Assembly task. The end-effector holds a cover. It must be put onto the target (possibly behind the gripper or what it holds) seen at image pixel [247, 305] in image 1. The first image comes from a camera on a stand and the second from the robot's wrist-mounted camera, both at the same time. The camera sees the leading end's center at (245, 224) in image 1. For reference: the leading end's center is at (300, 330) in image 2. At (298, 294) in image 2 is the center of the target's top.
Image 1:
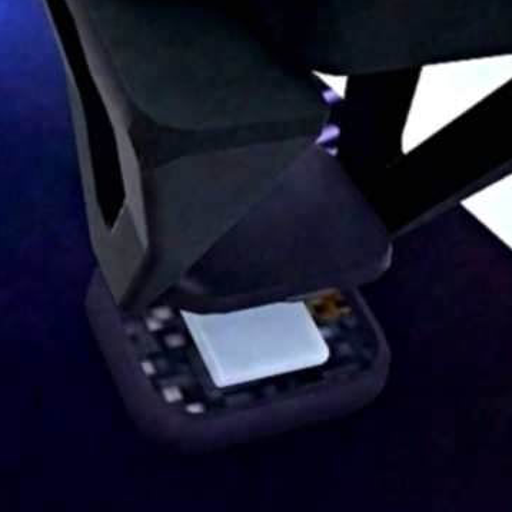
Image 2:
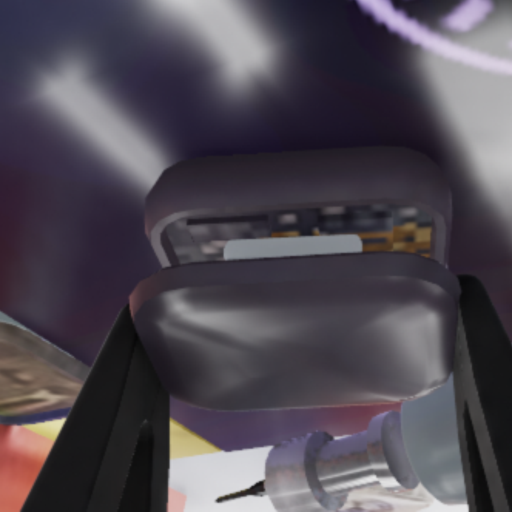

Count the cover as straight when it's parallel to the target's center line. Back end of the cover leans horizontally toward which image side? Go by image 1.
Left
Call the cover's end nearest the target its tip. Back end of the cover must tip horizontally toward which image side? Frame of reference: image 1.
Right
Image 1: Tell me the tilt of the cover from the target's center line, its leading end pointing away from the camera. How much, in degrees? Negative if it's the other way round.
-5
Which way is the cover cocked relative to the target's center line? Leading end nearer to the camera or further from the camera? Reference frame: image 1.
nearer
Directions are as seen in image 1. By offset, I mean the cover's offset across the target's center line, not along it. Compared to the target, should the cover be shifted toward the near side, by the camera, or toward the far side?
Toward the near side, 7.6 mm.
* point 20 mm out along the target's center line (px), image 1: (275, 221)
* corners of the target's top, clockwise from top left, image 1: (163, 260), (273, 240), (334, 352), (219, 378)
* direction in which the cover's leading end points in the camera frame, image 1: [-0.18, 0.77, 0.61]
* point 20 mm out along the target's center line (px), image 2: (298, 426)
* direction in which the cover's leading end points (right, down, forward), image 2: [-0.02, -0.72, 0.69]
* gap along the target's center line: 9.8 mm
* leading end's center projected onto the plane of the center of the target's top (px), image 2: (300, 266)
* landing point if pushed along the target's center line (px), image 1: (232, 264)
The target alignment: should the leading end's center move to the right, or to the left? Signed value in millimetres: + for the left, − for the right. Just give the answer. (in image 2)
0.3
